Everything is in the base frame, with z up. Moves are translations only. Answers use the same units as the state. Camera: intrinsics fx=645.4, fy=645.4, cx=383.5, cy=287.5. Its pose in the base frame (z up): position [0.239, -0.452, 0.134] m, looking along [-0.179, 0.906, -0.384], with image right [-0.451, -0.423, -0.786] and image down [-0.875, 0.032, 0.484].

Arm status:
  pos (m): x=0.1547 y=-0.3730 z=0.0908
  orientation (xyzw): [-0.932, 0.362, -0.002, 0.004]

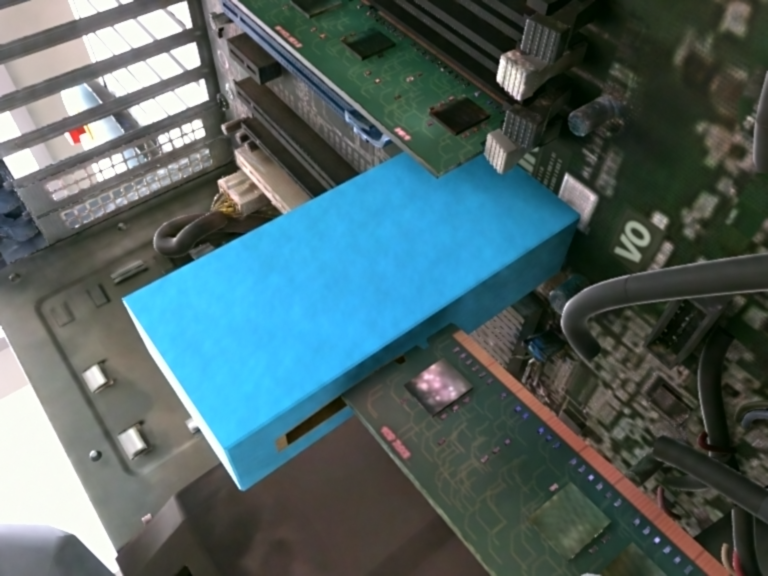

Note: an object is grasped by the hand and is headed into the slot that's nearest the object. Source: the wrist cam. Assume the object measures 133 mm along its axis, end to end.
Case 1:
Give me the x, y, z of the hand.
x=0.1547 y=-0.3730 z=0.0908
